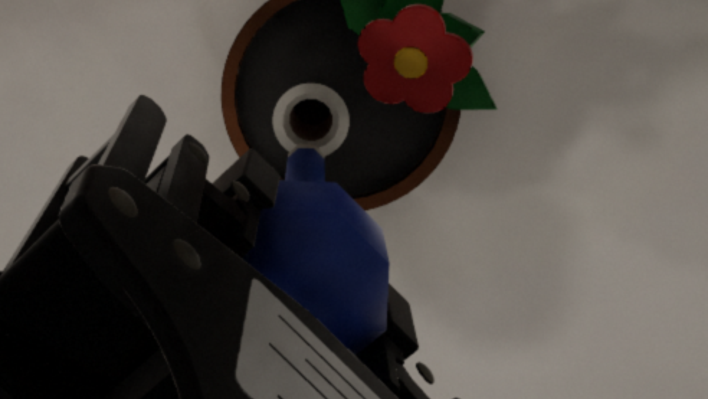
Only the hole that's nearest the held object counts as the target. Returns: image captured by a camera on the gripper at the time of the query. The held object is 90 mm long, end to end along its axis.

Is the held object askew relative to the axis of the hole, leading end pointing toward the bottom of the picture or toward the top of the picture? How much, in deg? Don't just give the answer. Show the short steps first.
Leading end at (306, 157)
50 mm back along its center line: (302, 225)
If it were straight, that would be at (301, 199)
The difference has a component of 27.1 px toward the bottom of the picture
At about 4.42 px/mm, that's 27.1 / 4.42 = 6.1 mm
Its back end leans asin(6.1 / 50) = 7° that way, so its leading end points toward the top of the picture
Answer: 7° up
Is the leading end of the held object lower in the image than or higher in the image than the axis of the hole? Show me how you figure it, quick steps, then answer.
Leading end at (306, 157), hole at (310, 121)
Gap along the axis ≈ 6.2 mm
Pushed straight in, it lands at (306, 153)
Its miss has a component of 33.0 px toward the bottom of the picture
Scale that way ≈ 3.43 px/mm
Offset = 33.0 / 3.43 = 9.6 mm
Answer: lower
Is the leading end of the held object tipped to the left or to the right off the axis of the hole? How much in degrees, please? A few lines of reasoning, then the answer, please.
Leading end at (306, 157)
50 mm back along its center line: (302, 225)
If it were straight, that would be at (301, 199)
The difference has a component of 1.6 px to the right
At about 4.54 px/mm, that's 1.6 / 4.54 = 0.4 mm
Its back end leans asin(0.4 / 50) = 0° that way
Answer: 0°
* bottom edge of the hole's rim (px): (310, 146)
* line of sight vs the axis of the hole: 8°
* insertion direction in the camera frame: [0.14, -0.11, 0.98]
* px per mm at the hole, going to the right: 3.5
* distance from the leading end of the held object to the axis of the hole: 9.7 mm
